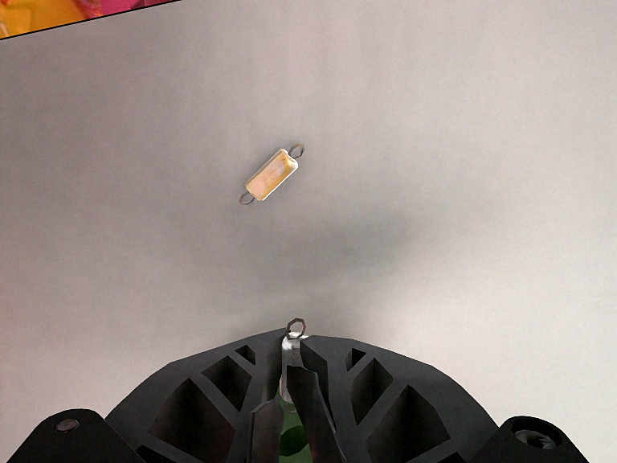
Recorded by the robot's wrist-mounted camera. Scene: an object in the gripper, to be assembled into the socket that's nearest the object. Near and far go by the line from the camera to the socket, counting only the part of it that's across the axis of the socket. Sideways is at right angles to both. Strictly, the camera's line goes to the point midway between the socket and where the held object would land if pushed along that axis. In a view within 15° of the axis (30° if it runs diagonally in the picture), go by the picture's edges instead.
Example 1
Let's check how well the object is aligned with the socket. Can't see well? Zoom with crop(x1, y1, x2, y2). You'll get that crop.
crop(170, 253, 380, 463)
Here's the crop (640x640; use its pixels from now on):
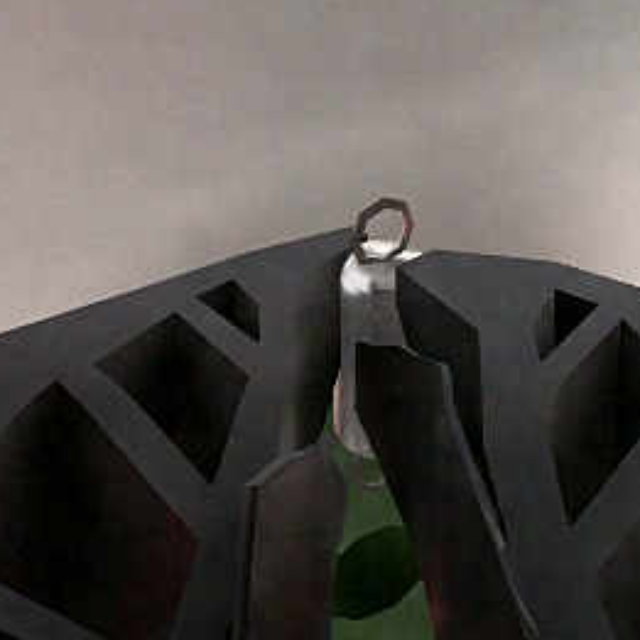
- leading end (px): (381, 492)
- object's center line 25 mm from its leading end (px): (382, 213)
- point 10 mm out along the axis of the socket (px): (321, 476)
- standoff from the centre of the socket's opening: 4.0 mm
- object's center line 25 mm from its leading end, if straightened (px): (244, 245)
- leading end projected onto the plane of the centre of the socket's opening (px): (401, 528)
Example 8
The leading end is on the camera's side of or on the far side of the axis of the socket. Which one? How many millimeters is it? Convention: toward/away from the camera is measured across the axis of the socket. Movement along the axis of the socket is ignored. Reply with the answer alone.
far side, 2.7 mm
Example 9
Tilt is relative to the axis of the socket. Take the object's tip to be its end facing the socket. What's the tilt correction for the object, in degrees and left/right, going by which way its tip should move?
24.1° right
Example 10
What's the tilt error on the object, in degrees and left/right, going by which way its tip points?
24.1° left
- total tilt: 25.1°
